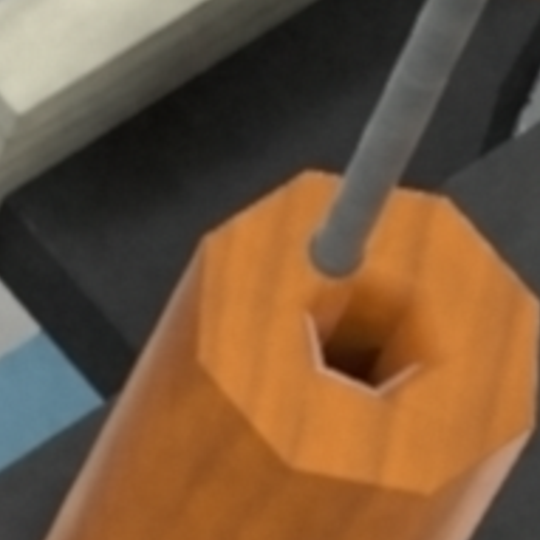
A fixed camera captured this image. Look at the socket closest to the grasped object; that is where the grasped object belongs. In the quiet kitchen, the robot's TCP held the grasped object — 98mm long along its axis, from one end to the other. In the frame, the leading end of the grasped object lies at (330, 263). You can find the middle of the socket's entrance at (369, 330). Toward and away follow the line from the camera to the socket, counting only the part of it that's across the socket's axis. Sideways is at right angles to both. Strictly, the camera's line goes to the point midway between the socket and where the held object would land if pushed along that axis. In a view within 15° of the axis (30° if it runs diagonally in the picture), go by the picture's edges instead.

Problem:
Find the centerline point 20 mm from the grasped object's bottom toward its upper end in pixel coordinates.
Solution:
(403, 112)

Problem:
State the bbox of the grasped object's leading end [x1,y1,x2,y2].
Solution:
[302, 237, 358, 289]

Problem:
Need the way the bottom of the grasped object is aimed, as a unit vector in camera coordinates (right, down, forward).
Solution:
[-0.19, 0.45, 0.87]

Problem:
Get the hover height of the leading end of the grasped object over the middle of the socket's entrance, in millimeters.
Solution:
14.6

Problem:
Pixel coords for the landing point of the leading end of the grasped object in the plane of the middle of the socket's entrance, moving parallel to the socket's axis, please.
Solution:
(266, 380)

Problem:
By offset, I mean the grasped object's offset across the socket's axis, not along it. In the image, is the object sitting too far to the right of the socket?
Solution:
No

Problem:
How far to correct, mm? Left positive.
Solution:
-4.1 mm

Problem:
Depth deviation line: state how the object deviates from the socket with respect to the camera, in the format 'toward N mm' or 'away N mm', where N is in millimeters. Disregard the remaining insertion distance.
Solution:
toward 7.0 mm

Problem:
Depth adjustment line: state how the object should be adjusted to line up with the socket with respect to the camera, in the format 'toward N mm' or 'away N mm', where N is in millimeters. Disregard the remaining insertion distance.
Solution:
away 7.0 mm

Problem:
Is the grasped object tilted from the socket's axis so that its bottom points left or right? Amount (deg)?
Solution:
1° right

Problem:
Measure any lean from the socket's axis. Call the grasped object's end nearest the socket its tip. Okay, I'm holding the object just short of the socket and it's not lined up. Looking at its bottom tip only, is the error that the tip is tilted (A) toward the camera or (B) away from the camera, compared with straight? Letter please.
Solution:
B

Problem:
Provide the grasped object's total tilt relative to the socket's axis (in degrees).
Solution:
5
